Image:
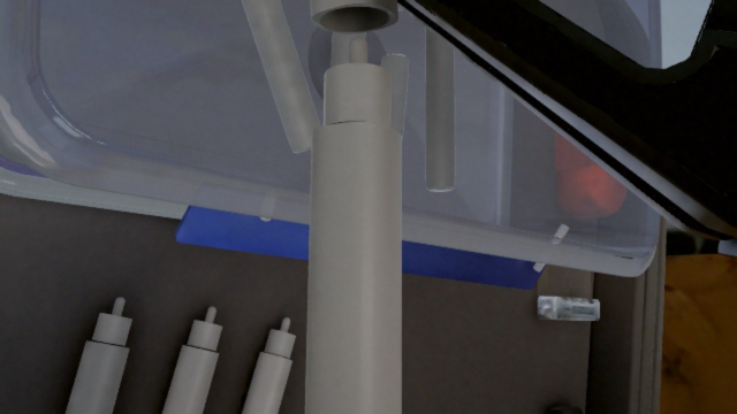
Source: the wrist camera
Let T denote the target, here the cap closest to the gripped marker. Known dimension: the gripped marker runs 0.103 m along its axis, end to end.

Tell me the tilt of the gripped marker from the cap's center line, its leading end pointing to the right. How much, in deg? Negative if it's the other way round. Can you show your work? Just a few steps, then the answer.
Leading end at (358, 37)
50 mm back along its center line: (354, 365)
If it were straight, that would be at (375, 360)
The difference has a component of 21.2 px to the left
At about 6.79 px/mm, that's 21.2 / 6.79 = 3.1 mm
Its rear end leans asin(3.1 / 50) = 4° that way, so its leading end points to the right
=> 4
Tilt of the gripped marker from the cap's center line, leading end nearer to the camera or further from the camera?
further
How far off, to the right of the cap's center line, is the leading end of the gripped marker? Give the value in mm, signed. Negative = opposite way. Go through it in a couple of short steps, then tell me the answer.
Leading end at (358, 37), cap at (354, 19)
Gap along the axis ≈ 2.9 mm
Pushed straight in, it lands at (357, 19)
Its miss has a component of 2.3 px to the right
Scale that way ≈ 6.39 px/mm
Offset = 2.3 / 6.39 = 0.4 mm
=> 0.4
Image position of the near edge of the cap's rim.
(354, 6)
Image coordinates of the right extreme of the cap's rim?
(390, 17)
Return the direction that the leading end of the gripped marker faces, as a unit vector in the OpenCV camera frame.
[0.01, -0.99, 0.16]
